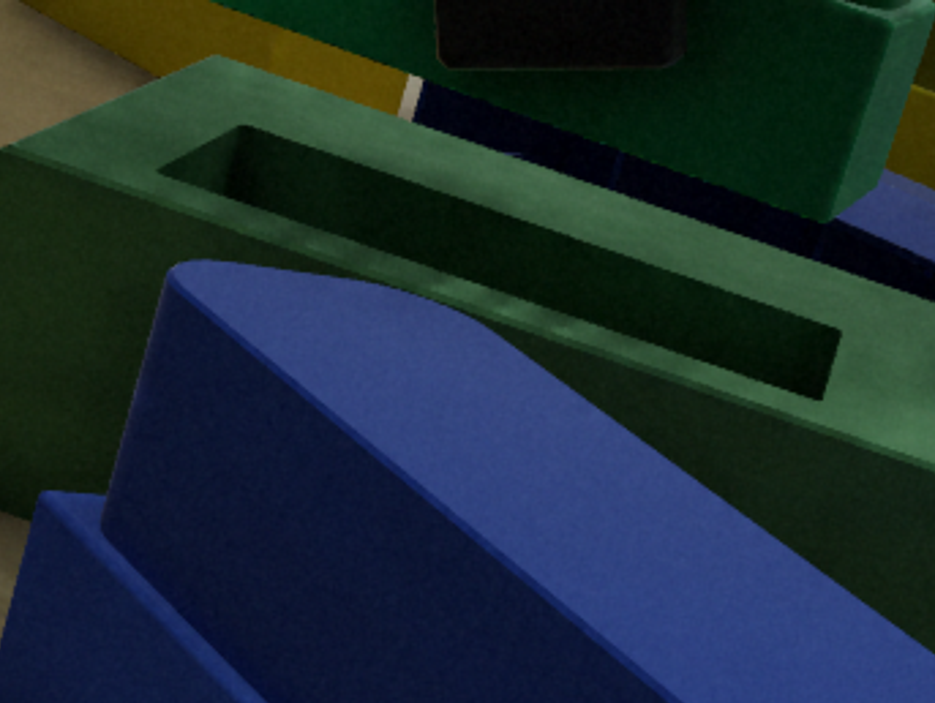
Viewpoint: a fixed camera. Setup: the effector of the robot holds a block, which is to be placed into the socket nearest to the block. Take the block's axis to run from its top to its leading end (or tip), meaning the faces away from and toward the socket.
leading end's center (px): [546, 93]
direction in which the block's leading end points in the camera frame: [-0.31, 0.90, 0.31]

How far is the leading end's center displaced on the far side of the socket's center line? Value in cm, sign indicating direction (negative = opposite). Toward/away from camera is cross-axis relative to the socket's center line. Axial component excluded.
-0.1

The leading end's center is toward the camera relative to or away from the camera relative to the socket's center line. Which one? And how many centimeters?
toward, 0.1 cm

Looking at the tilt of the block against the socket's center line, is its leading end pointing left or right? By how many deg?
0°

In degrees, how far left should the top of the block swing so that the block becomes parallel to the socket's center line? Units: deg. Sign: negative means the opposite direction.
0
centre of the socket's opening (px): [517, 255]

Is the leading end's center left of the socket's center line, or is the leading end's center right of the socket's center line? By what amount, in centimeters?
left, 0.2 cm

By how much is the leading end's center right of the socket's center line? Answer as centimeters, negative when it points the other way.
-0.2
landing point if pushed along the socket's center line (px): [498, 251]

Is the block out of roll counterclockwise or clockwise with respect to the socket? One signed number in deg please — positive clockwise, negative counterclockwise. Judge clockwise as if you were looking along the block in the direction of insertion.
6
